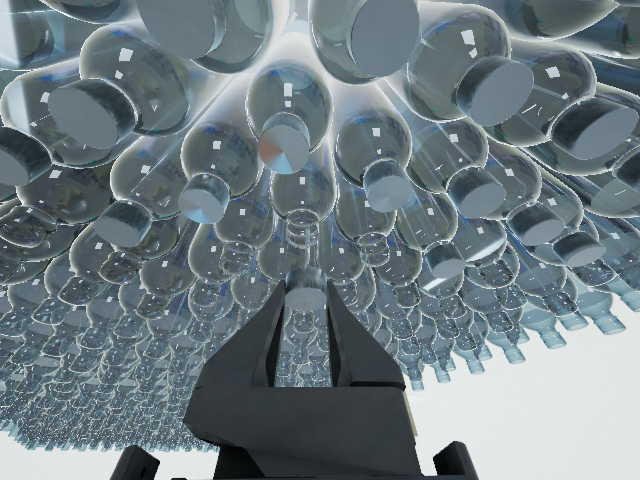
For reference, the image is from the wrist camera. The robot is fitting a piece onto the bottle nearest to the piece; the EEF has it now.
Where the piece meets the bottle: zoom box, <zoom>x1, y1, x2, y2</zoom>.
<zoom>260, 190, 390, 320</zoom>
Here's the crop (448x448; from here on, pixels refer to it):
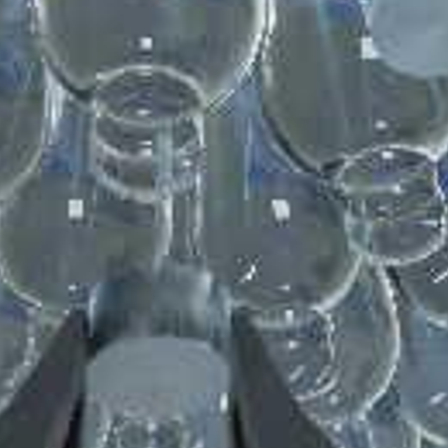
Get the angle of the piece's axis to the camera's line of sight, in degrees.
54
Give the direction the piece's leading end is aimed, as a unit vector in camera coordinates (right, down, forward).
[-0.02, -0.71, 0.71]
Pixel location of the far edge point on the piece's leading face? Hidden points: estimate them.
(159, 345)
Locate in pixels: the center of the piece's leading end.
(160, 305)
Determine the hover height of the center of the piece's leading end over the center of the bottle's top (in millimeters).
31.3
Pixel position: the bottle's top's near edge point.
(145, 121)
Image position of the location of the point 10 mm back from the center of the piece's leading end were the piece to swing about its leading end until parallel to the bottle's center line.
(160, 348)
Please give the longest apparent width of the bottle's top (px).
112
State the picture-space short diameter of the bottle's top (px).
80
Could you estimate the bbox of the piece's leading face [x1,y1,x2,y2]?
[90, 261, 229, 345]
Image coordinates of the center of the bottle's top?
(144, 164)
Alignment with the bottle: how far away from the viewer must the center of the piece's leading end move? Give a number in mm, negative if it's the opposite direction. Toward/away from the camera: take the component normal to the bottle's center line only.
-8.9
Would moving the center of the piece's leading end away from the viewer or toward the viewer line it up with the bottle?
toward
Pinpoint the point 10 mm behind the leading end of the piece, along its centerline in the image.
(159, 348)
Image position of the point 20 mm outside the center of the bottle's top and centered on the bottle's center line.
(143, 233)
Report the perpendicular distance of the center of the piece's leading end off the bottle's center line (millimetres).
9.6
